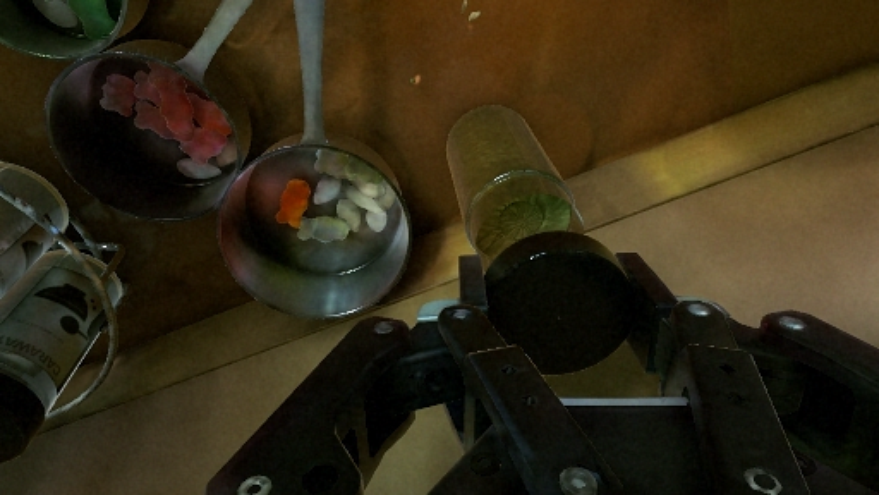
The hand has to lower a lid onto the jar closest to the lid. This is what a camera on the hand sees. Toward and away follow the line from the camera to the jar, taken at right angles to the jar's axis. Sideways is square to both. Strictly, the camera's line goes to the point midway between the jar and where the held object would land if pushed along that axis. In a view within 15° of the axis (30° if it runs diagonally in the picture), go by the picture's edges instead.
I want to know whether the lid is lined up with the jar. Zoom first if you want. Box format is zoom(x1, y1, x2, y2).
zoom(380, 80, 680, 380)
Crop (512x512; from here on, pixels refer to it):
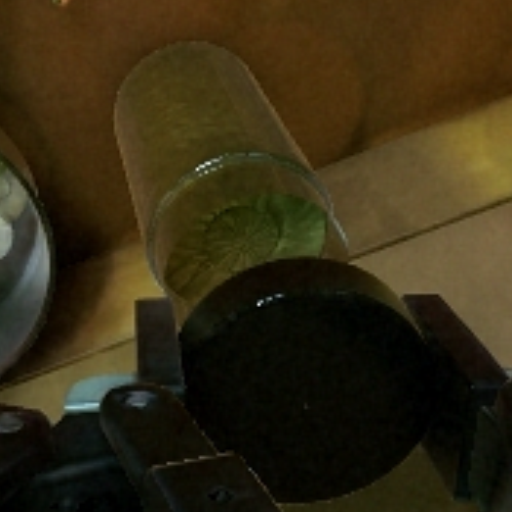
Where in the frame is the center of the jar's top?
[242, 244]
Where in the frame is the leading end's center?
[293, 366]
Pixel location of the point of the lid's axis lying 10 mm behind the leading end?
[303, 398]
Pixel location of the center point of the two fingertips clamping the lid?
[282, 340]
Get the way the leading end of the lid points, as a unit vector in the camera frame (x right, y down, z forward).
[0.02, -0.47, 0.88]
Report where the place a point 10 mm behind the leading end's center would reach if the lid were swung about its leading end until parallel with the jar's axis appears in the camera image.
[308, 403]
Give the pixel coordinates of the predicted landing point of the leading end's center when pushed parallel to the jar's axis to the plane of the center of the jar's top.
[241, 244]
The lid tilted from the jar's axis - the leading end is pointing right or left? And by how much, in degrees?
right, 3°
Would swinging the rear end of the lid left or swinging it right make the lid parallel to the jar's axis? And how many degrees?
right, 3°
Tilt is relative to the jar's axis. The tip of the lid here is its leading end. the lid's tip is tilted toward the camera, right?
no
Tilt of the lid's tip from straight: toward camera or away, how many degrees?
Away, 9°
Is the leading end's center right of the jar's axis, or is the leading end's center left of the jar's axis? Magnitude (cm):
left, 0.02 cm
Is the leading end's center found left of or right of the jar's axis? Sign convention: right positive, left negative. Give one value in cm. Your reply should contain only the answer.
-0.02
